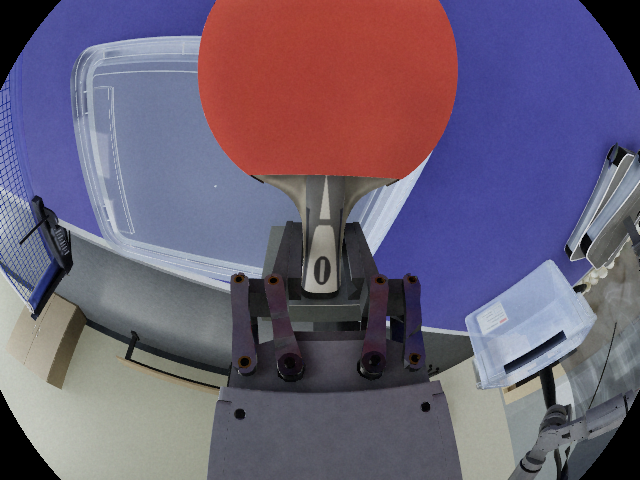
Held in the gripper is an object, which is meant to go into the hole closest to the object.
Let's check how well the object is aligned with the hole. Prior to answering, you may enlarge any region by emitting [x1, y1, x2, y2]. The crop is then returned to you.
[190, 140, 410, 360]
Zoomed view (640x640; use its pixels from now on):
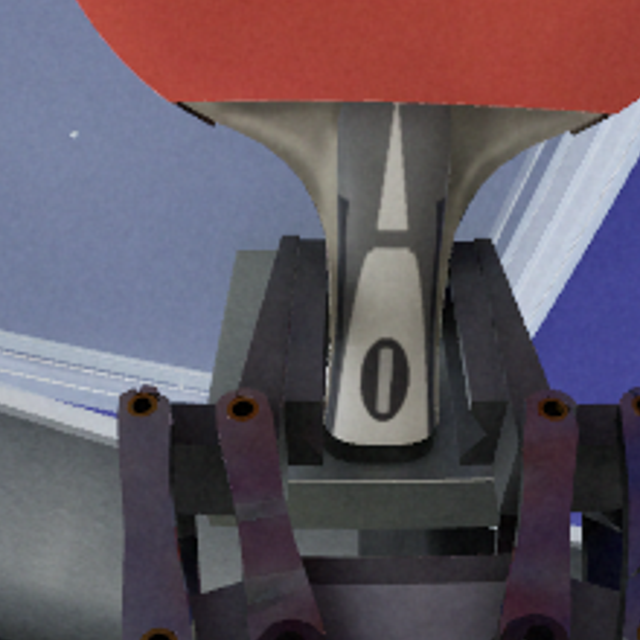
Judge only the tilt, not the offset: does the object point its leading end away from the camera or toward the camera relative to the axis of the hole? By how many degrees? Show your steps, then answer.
If it were straight, the object would be seen about 37° from end-on
It's seen about 44° from end-on
Its tail end leans 44 - 37 = 7° away from the camera, so its leading end points toward the camera
So: Toward, 7°
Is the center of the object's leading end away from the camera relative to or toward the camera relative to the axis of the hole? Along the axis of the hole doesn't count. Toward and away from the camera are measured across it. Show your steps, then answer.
Leading end at (380, 417), hole at (377, 430)
Gap along the axis ≈ 2.2 mm
Pushed straight in, it lands at (380, 422)
Its miss has a component of 8.3 px away from the camera
Scale that way ≈ 2.66 px/mm
Offset = 8.3 / 2.66 = 3.1 mm
So: Away
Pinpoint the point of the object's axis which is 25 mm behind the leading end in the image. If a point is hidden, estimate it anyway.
(383, 354)
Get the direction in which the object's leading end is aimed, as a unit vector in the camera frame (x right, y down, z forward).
[-0.03, 0.81, 0.58]
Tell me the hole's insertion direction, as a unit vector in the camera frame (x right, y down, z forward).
[-0.02, 0.74, 0.68]
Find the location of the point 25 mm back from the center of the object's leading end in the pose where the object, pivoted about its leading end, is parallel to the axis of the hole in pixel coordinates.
(382, 362)
